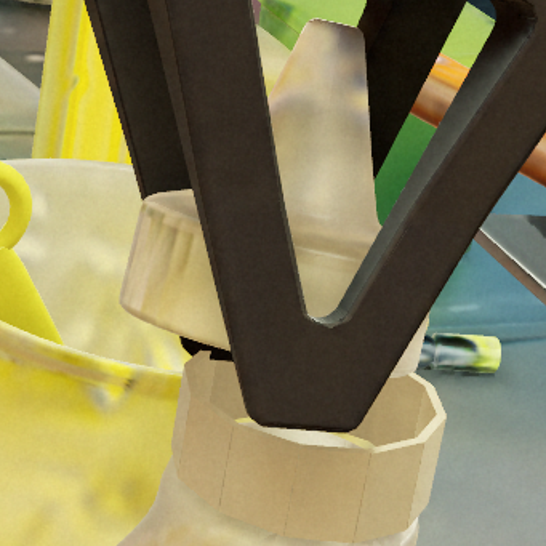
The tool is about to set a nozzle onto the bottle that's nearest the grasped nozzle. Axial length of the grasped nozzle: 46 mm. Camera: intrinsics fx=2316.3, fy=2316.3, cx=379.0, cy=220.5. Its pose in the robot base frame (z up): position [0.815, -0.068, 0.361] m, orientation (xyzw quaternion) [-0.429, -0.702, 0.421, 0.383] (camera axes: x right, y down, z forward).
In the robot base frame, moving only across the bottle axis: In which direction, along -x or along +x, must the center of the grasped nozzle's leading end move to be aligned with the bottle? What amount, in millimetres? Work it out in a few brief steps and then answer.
Move right ≈ 8.0 mm, along [-0.31, 0.95, 0.00]
Move farther from the camera ≈ 10.8 mm, along [-0.95, -0.31, 0.00]
x: 8.0 × -0.31 + 10.8 × -0.95 = -12.7 mm
=> 12.7 mm -x
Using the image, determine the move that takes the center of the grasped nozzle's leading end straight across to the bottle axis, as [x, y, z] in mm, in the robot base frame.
[-12.7, 4.3, 0.0]
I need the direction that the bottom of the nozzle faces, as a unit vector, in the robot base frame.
[0.28, 0.08, -0.96]
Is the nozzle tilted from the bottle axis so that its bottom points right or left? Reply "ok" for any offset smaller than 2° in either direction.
ok
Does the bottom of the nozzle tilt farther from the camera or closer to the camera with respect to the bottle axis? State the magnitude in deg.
17° closer
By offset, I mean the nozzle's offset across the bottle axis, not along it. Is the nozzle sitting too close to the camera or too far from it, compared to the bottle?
Too close
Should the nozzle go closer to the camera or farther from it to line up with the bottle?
Farther
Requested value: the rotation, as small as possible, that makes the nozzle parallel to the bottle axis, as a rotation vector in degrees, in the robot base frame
[-4, 16, 0]
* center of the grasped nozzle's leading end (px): [267, 343]
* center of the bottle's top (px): [315, 390]
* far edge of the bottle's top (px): [323, 337]
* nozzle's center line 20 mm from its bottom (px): [294, 203]
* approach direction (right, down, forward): [-0.18, 0.92, 0.35]
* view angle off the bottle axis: 65°
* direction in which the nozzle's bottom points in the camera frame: [-0.19, 0.98, 0.07]
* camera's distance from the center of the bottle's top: 34.1 cm
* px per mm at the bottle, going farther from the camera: 2.9
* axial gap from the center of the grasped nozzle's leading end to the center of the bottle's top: 10.9 mm
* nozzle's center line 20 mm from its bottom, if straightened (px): [290, 212]
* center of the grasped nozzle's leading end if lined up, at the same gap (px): [327, 323]
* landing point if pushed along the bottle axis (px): [255, 412]
